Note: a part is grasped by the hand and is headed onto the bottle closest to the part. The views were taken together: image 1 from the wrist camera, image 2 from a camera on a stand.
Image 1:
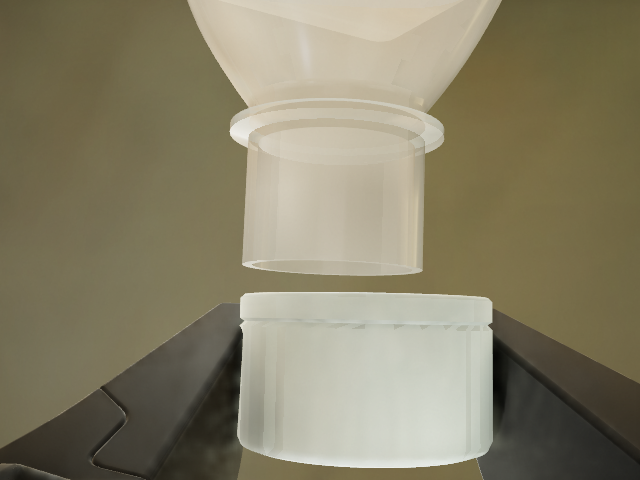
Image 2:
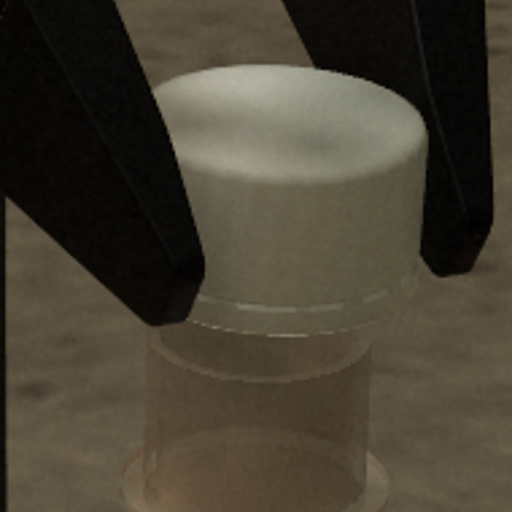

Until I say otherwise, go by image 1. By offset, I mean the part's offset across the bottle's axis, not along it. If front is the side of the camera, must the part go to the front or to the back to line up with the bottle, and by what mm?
To the back, 5.0 mm.

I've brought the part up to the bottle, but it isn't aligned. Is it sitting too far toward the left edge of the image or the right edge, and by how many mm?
The right edge, 4.6 mm
